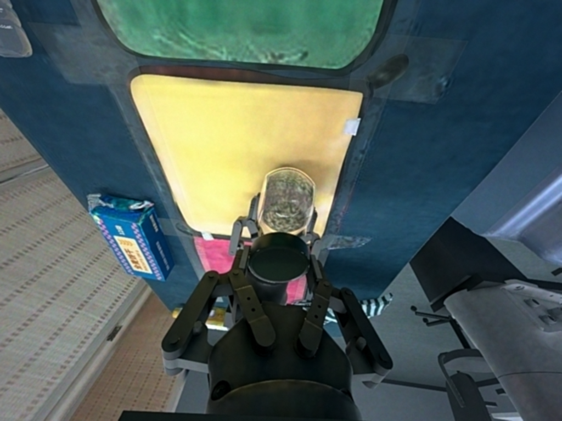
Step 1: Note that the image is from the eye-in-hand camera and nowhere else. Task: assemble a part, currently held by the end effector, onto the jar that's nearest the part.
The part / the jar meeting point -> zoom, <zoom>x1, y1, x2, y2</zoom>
<zoom>230, 180, 330, 280</zoom>
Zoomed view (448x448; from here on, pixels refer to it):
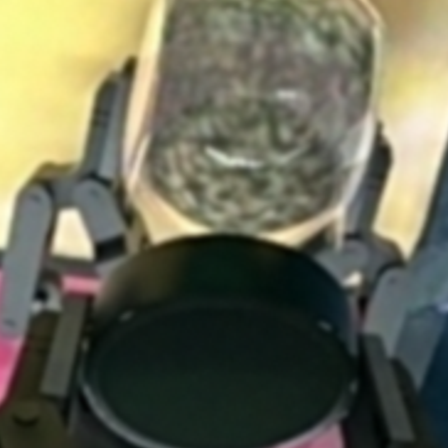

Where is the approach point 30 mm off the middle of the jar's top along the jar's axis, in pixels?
[225, 278]

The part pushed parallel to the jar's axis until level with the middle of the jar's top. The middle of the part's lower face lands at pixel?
[237, 212]

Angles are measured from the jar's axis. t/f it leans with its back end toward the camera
true

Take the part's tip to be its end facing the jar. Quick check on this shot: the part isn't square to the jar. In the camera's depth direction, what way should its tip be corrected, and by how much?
Toward the camera, 3°

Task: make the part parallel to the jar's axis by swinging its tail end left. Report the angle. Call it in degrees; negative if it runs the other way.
+5

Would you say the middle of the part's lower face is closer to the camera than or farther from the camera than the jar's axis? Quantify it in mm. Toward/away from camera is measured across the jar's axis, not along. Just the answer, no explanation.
Farther, 6 mm

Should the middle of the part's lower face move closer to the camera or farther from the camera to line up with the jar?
Closer

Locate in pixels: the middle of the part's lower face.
[221, 324]

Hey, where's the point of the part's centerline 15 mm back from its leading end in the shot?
[220, 375]

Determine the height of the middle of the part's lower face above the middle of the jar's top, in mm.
40 mm

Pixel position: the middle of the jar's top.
[237, 197]

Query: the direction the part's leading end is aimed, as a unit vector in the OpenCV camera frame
[0.01, -0.60, 0.80]
